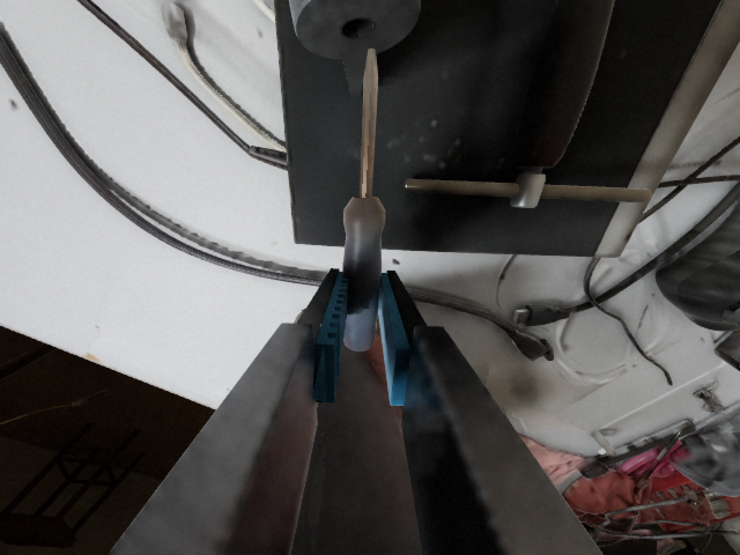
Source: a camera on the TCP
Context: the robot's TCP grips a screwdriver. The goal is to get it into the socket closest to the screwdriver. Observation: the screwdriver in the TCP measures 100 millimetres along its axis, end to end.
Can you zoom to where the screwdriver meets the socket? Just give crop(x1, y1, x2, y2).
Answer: crop(320, 0, 490, 170)
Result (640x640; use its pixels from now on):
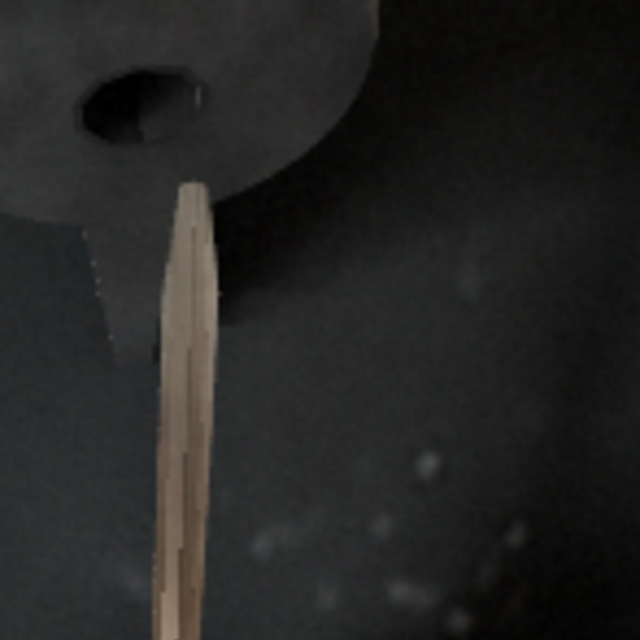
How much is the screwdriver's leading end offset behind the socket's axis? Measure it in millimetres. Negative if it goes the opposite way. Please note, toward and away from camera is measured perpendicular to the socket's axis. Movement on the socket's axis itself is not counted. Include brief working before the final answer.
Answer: Leading end at [194, 179], socket at [140, 109]
Gap along the axis ≈ 3.2 mm
Pushed straight in, it lands at [188, 115]
Its miss has a component of 15.7 px away from the viewer
Scale that way ≈ 9.12 px/mm
Offset = 15.7 / 9.12 = 1.7 mm
=> 1.7
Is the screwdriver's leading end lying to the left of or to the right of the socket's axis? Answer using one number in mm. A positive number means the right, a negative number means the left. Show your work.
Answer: Leading end at [194, 179], socket at [140, 109]
Gap along the axis ≈ 3.2 mm
Pushed straight in, it lands at [188, 115]
Its miss has a component of 47.6 px to the right
Scale that way ≈ 15.38 px/mm
Offset = 47.6 / 15.38 = 3.1 mm
=> 3.1
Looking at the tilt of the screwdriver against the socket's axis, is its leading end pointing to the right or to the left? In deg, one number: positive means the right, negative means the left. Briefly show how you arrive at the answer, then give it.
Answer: Leading end at [194, 179]
20 mm back along its center line: [181, 525]
If it were straight, that would be at [226, 522]
The difference has a component of 45.3 px to the left
At about 12.77 px/mm, that's 45.3 / 12.77 = 3.5 mm
Its rear end leans asin(3.5 / 20) = 10° that way, so its leading end points to the right
=> 10
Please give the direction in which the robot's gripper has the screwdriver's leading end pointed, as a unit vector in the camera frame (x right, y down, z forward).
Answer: [0.05, -0.89, -0.45]
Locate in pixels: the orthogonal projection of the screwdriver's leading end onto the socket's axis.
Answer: [147, 174]
